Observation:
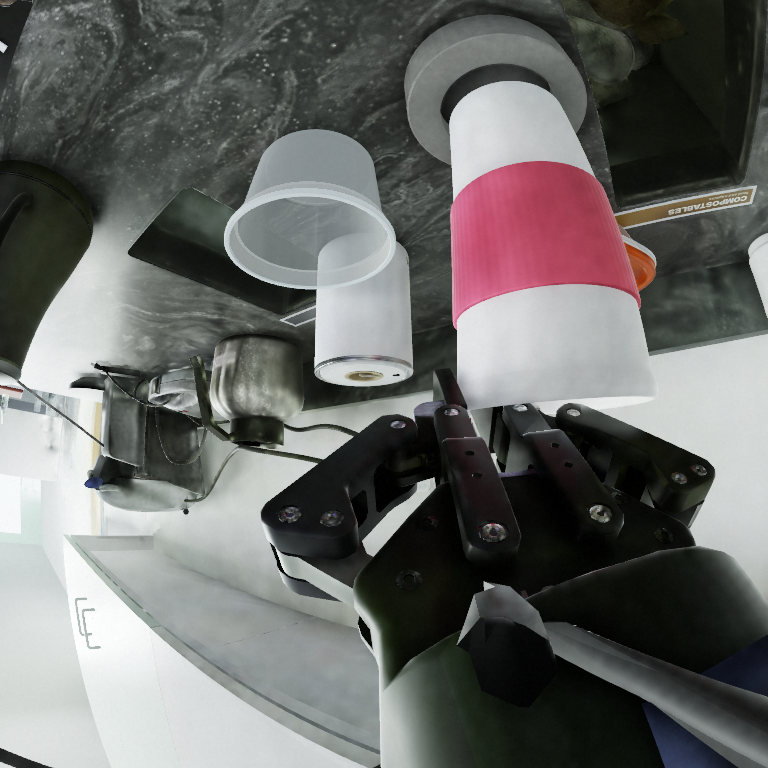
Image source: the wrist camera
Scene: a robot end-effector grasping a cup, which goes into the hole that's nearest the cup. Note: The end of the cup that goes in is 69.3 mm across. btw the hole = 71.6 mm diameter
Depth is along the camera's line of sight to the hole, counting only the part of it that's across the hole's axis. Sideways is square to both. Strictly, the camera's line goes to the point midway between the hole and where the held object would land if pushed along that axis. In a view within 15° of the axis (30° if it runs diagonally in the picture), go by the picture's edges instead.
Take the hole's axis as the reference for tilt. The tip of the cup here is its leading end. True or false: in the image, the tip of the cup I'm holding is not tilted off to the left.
True
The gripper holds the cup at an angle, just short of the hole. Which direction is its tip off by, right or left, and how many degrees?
Right, 3 degrees
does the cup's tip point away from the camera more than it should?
no
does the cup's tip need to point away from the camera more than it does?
yes
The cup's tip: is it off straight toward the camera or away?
Toward, by 5°.
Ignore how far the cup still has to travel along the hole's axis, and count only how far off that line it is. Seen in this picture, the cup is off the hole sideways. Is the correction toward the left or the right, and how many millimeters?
Toward the left, 1.8 mm
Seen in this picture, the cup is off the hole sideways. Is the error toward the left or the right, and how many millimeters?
Toward the right, 1.8 mm
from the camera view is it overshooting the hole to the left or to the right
to the right
